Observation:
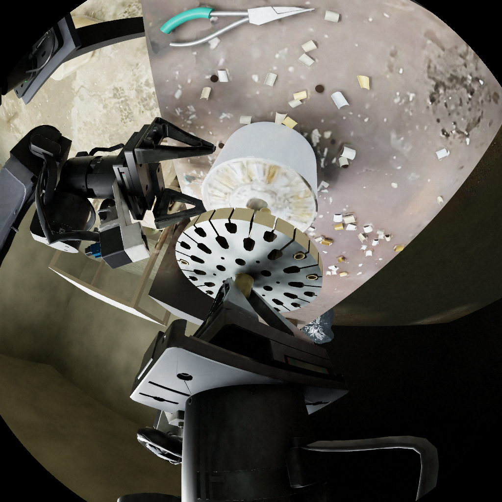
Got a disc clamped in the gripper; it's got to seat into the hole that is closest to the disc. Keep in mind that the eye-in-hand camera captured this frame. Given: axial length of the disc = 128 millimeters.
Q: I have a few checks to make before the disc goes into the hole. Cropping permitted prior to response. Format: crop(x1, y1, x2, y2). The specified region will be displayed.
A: crop(210, 170, 310, 270)
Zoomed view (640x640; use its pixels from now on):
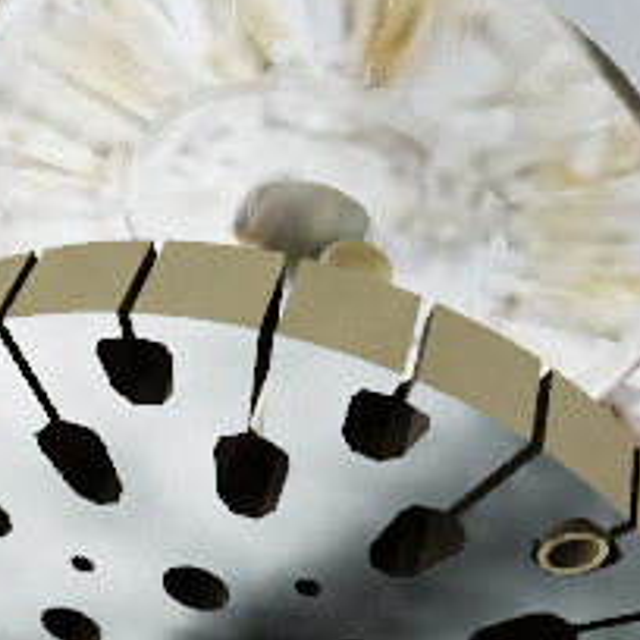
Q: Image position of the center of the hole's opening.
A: (306, 234)
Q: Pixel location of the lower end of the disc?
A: (356, 269)
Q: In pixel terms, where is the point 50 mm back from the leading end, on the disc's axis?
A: (293, 473)
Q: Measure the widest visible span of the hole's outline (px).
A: 144 px
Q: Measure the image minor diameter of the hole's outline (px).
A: 96 px
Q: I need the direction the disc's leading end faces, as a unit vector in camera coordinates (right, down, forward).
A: [0.24, -0.73, 0.64]
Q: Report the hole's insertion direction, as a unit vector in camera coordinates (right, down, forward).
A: [0.20, -0.84, 0.50]
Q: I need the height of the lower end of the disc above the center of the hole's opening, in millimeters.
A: 4 mm
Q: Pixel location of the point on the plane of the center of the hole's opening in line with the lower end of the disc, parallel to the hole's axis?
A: (359, 254)
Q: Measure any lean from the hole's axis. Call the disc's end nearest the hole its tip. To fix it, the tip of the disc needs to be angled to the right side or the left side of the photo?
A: It needs to be angled to the left side.
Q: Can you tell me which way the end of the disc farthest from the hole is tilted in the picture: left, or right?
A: Left
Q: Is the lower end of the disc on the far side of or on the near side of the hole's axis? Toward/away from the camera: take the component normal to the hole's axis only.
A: Far side
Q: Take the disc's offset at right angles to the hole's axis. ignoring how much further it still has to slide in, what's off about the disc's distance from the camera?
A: it's too far
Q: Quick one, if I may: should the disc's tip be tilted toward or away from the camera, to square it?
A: Toward
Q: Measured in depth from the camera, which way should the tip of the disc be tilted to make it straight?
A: Toward the camera
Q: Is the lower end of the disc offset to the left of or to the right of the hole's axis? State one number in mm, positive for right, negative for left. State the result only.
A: +10
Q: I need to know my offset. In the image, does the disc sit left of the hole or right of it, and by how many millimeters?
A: Right of it, 10 mm
